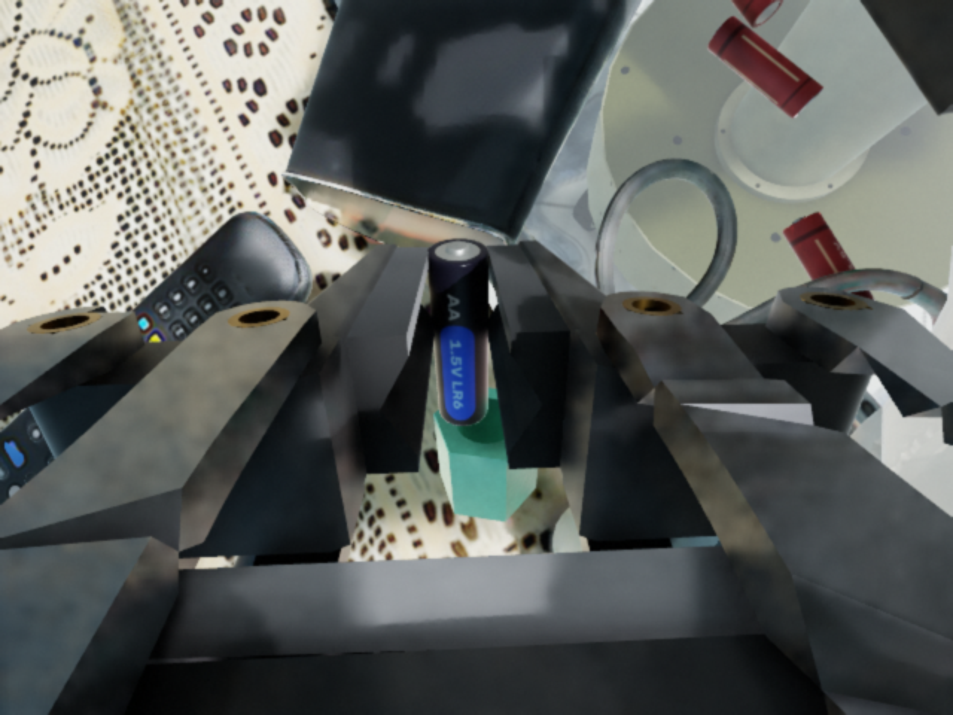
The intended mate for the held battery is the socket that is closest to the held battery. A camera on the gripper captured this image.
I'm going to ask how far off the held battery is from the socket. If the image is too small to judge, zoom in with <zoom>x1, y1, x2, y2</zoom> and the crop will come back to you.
<zoom>320, 200, 620, 500</zoom>
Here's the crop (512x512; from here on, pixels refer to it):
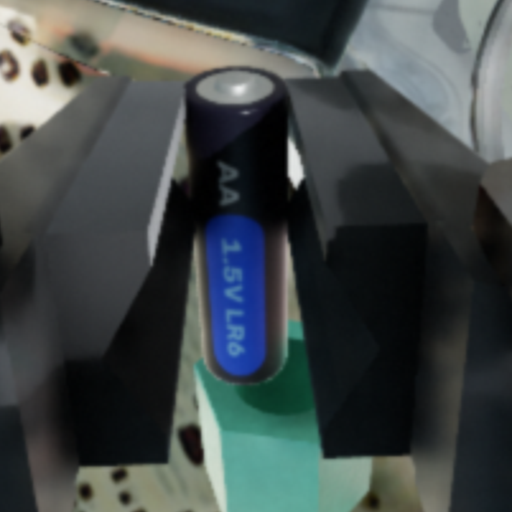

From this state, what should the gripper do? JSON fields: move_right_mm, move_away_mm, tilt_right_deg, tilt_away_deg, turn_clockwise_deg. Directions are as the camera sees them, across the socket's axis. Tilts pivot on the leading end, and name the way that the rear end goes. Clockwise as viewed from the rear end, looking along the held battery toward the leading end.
{"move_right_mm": 6.6, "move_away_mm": 2.0, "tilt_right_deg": -1, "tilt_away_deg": -1, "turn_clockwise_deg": 0}
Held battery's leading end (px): (245, 357)
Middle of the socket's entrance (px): (284, 374)
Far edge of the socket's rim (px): (282, 337)
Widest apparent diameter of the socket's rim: 106 px
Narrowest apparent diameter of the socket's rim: 77 px
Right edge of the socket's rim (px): (337, 372)
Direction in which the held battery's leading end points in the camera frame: [0.01, 0.79, 0.61]
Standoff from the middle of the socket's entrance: 7 mm
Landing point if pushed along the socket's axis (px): (246, 384)
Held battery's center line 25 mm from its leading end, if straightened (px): (238, 238)
